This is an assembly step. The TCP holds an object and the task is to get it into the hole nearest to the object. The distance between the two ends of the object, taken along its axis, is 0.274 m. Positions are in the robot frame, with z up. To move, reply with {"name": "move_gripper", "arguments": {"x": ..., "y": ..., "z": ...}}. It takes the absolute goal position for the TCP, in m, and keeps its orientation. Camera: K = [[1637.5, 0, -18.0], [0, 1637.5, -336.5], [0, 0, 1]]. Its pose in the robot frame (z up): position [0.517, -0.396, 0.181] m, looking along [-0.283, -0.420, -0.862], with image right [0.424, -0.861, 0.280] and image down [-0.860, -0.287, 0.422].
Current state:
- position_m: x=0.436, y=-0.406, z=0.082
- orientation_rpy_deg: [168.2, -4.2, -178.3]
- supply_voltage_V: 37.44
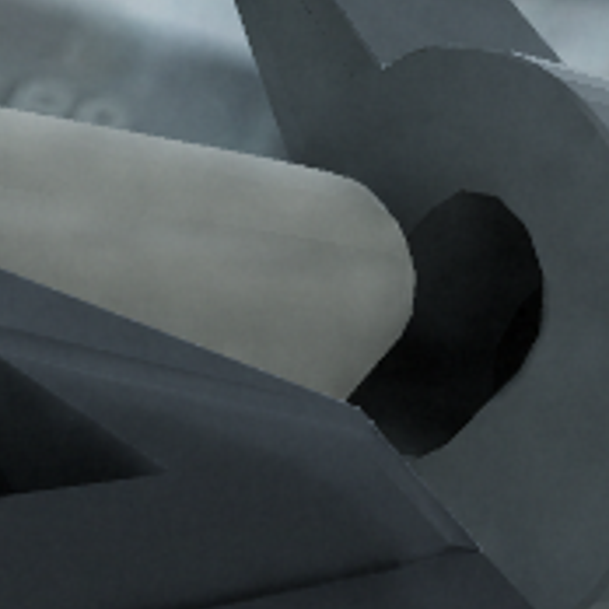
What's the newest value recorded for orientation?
[168.2, -4.2, -178.3]
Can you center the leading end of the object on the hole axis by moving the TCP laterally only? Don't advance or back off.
{"name": "move_gripper", "arguments": {"x": 0.441, "y": -0.406, "z": 0.088}}
